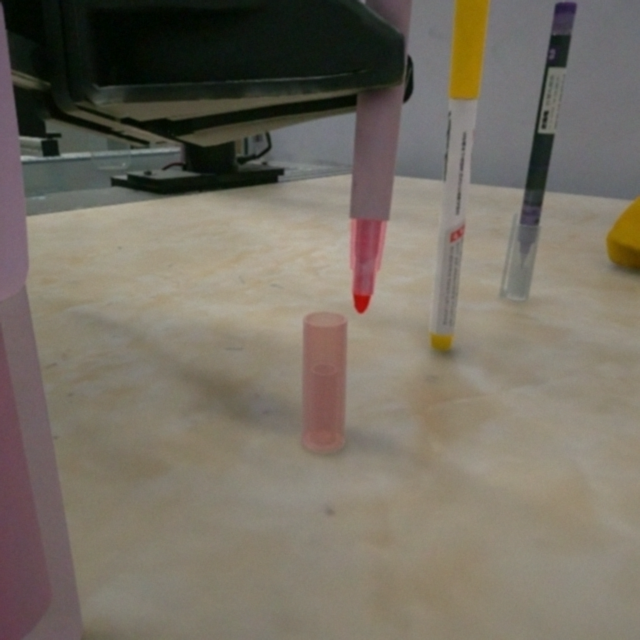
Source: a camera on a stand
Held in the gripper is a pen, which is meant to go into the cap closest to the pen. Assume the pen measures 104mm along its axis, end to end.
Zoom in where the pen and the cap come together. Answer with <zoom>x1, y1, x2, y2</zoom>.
<zoom>270, 180, 470, 380</zoom>
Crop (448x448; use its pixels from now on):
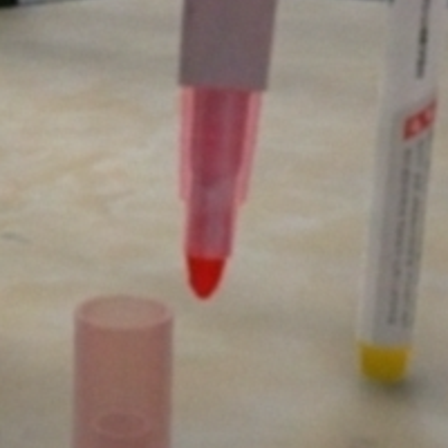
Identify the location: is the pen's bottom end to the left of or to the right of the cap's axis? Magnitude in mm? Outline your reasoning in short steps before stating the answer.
Bottom at [202, 300], cap at [124, 310]
Gap along the axis ≈ 1.9 mm
Pushed straight in, it lands at [202, 314]
Its miss has a component of 78.1 px right
Scale that way ≈ 7.91 px/mm
Offset = 78.1 / 7.91 = 9.9 mm
Answer: 9.9 mm right
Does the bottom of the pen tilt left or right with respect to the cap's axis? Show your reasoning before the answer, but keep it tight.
Bottom at [202, 300]
30 mm back along its center line: [224, 57]
If it were straight, that would be at [212, 60]
The difference has a component of 13.7 px right
At about 8.36 px/mm, that's 13.7 / 8.36 = 1.6 mm
Its top leans asin(1.6 / 30) = 3° that way, so its bottom points left
Answer: left
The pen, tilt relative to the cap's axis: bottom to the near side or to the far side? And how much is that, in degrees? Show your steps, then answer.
If it were straight, the pen would be seen about 70° from end-on
It's seen about 82° from end-on
Its top leans 82 - 70 = 12° to the far side, so its bottom points to the near side
Answer: 12 degrees to the near side
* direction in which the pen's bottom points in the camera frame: [-0.08, 0.99, 0.15]
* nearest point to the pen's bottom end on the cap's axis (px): [124, 296]
